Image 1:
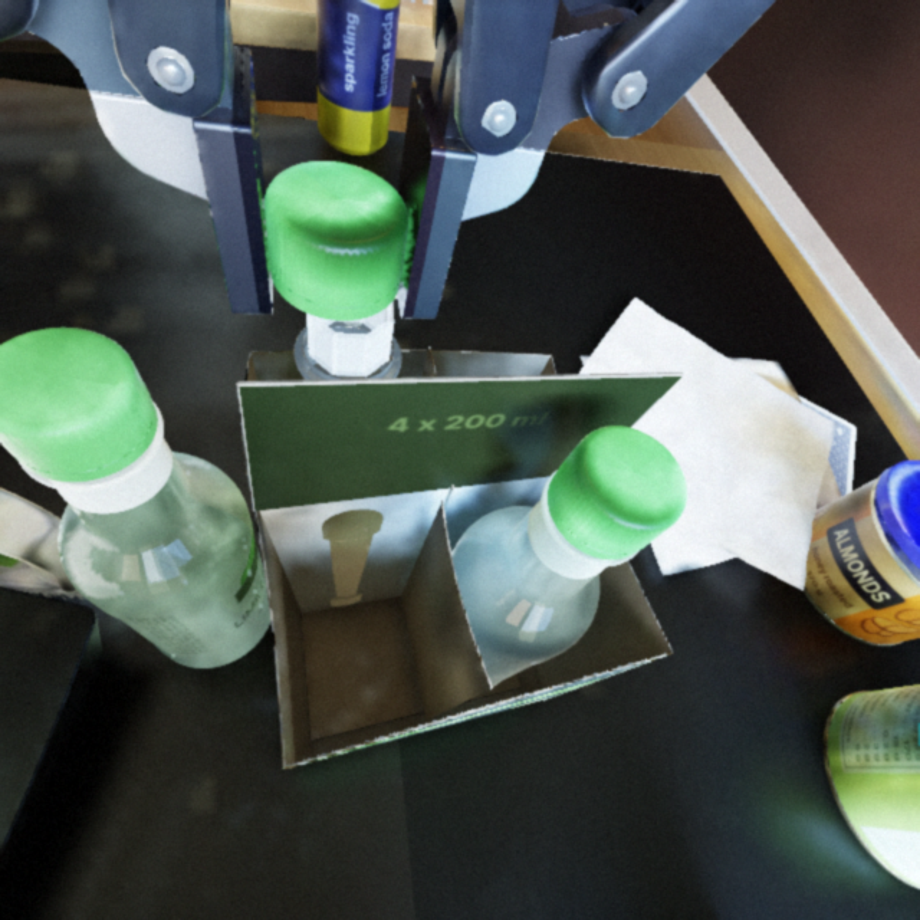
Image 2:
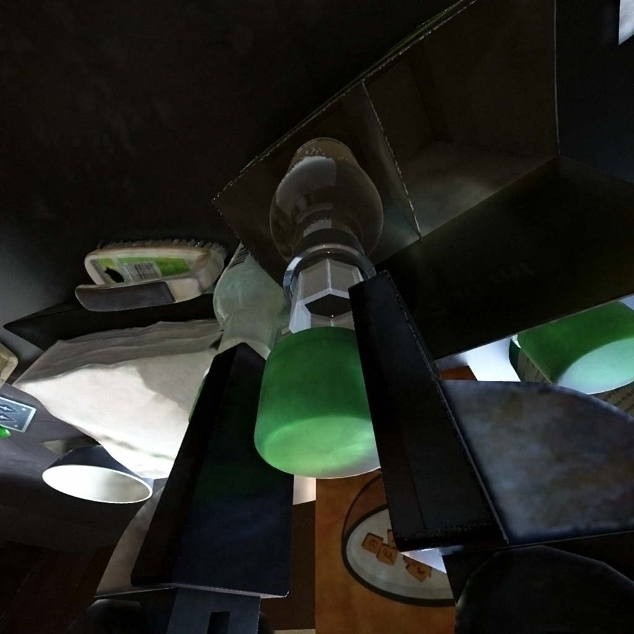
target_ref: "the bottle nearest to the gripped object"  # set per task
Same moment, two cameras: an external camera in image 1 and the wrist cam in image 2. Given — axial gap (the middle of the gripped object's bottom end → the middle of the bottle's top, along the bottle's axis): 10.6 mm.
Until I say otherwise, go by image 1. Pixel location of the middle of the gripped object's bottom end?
(337,275)

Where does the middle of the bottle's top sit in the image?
(351,306)

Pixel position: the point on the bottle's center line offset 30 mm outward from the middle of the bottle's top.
(357,180)

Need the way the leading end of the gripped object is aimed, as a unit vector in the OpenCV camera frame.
[-0.22, 0.49, 0.84]

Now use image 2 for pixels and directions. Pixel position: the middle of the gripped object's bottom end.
(326,370)

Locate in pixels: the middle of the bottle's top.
(332,325)

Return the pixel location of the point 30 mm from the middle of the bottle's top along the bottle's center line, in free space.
(341,456)

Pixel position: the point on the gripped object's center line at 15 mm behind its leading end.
(329,440)

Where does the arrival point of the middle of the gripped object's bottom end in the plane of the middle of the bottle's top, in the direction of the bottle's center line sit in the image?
(324,336)

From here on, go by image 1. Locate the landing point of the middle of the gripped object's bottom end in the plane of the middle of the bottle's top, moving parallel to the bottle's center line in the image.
(336,312)

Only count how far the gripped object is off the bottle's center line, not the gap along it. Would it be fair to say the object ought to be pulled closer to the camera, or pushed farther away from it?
pushed

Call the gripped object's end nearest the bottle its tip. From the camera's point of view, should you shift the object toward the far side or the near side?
The far side

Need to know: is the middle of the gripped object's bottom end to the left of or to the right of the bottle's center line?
Left

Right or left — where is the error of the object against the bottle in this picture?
Left

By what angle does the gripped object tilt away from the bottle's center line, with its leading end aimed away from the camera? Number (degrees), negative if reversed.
1
